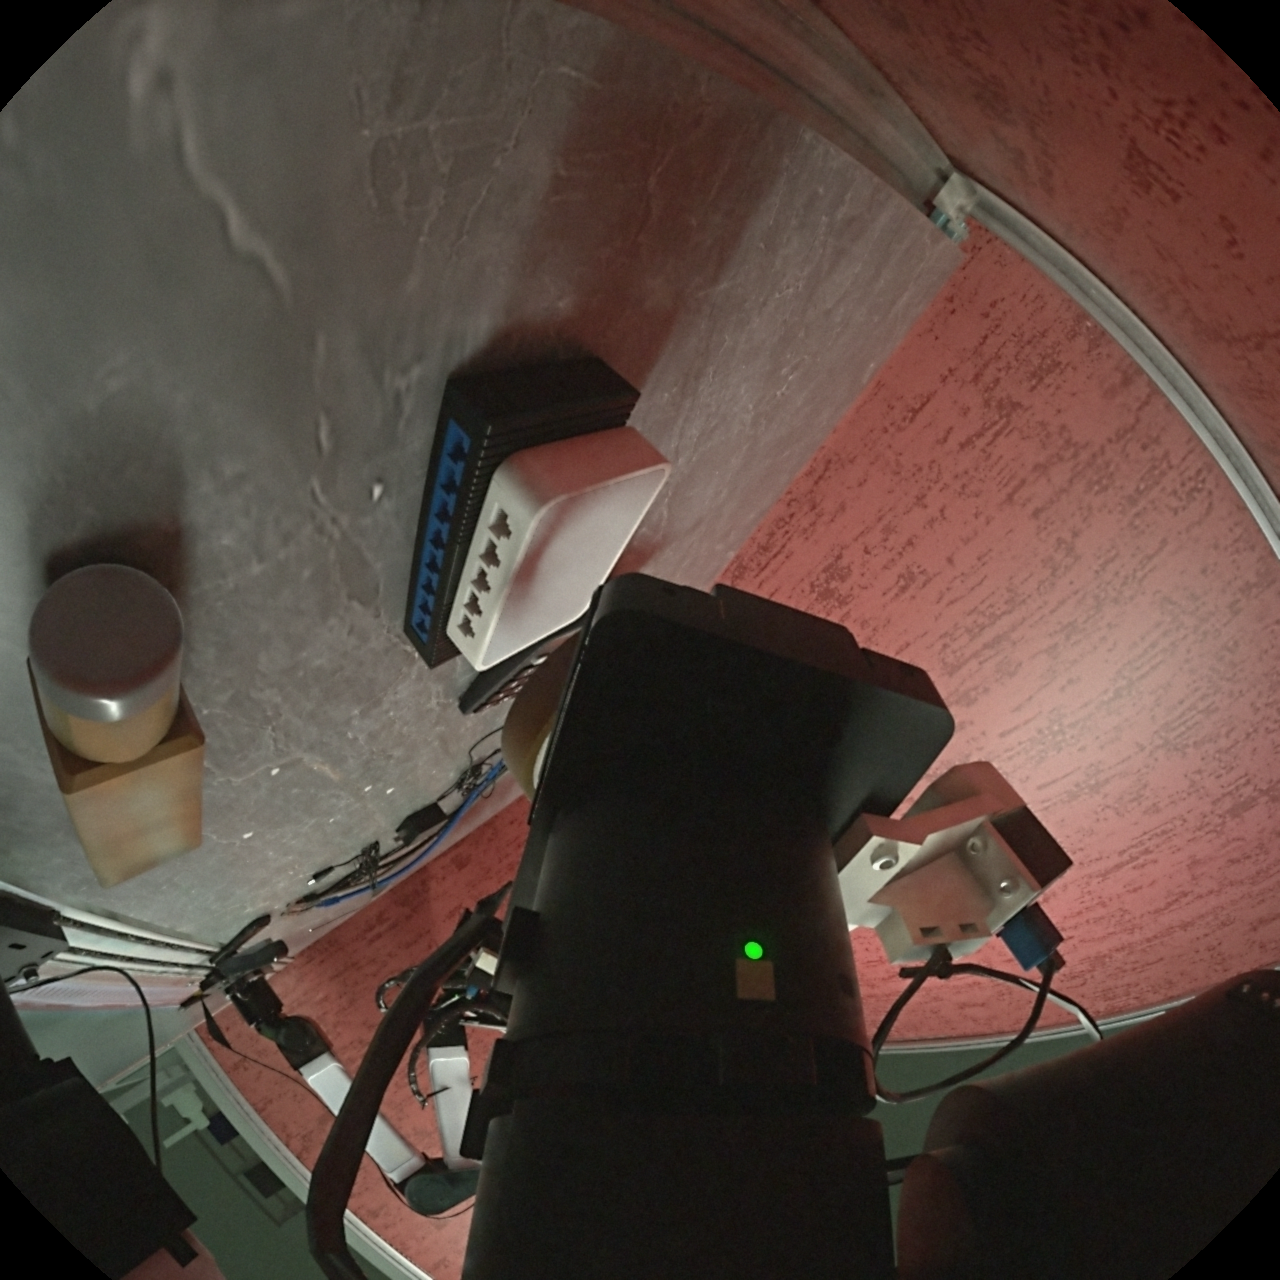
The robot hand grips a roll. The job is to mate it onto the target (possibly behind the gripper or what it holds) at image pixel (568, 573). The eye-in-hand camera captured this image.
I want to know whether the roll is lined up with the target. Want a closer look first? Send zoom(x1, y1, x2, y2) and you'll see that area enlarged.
zoom(260, 340, 800, 880)
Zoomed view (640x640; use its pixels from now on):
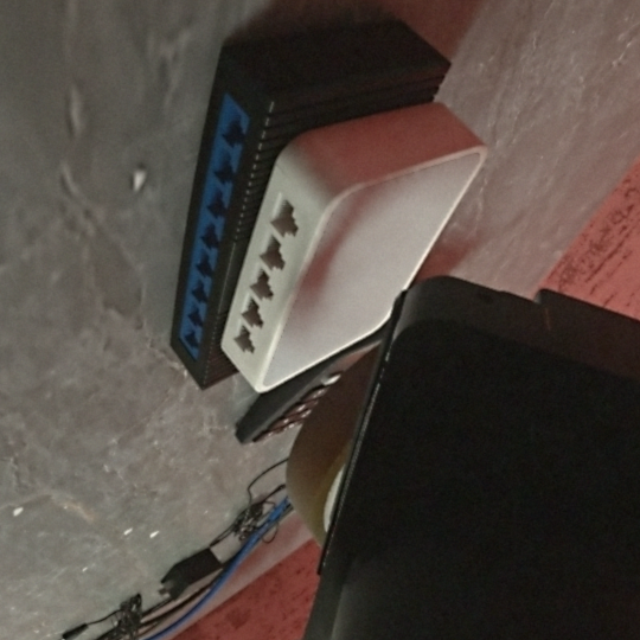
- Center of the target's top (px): (365, 276)
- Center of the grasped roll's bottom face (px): (415, 425)
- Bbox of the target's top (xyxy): [250, 140, 499, 400]
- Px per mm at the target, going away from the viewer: 1.1
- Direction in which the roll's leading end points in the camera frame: [-0.59, -0.61, 0.53]
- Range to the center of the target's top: 22.3 cm
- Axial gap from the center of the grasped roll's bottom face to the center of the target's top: 48 mm
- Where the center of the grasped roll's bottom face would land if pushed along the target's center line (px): (321, 314)
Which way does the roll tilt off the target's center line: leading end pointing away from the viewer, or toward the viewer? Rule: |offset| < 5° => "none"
Away
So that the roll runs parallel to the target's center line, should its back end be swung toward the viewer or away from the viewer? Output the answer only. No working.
Away
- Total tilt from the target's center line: 22°
